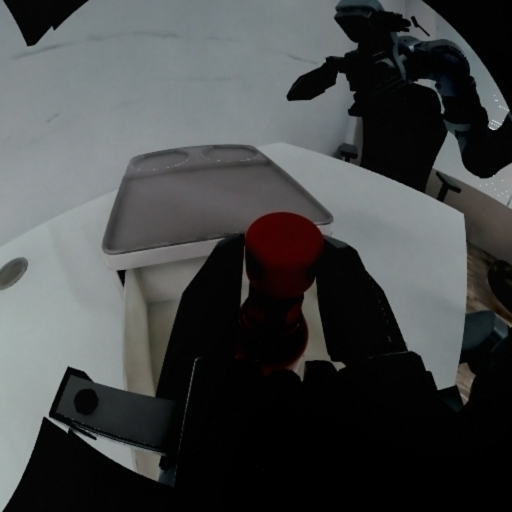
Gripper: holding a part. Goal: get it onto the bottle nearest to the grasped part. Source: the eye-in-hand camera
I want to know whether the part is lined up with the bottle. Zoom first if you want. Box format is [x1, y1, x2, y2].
[210, 180, 340, 310]
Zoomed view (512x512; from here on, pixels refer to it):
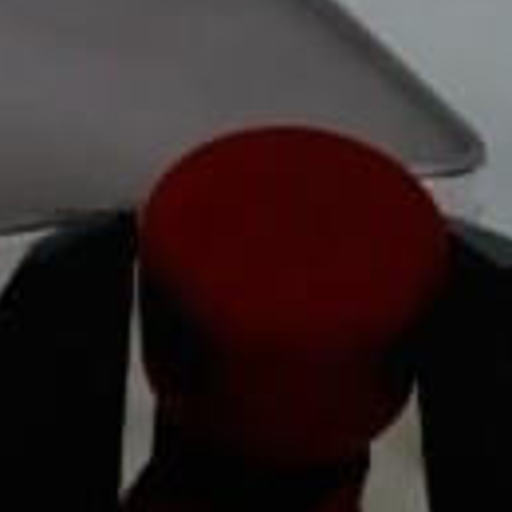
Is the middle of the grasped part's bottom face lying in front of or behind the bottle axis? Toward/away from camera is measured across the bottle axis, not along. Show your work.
Leading end at (280, 348), bottle at (262, 422)
Gap along the axis ≈ 5.7 mm
Pushed straight on, it lands at (274, 385)
Its miss has a component of 38.5 px away from the viewer
Scale that way ≈ 6.34 px/mm
Offset = 38.5 / 6.34 = 6.1 mm
Answer: Behind
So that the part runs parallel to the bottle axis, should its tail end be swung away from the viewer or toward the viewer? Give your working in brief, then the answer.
If it were straight, the part would be seen about 49° from end-on
It's seen about 38° from end-on
Its tail end leans 49 - 38 = 11° toward the viewer, so its leading end points away from the viewer
Answer: Away
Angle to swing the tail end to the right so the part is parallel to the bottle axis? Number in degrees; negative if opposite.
+1
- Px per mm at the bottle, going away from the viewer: 6.6
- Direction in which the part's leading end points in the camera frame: [-0.01, 0.65, 0.76]
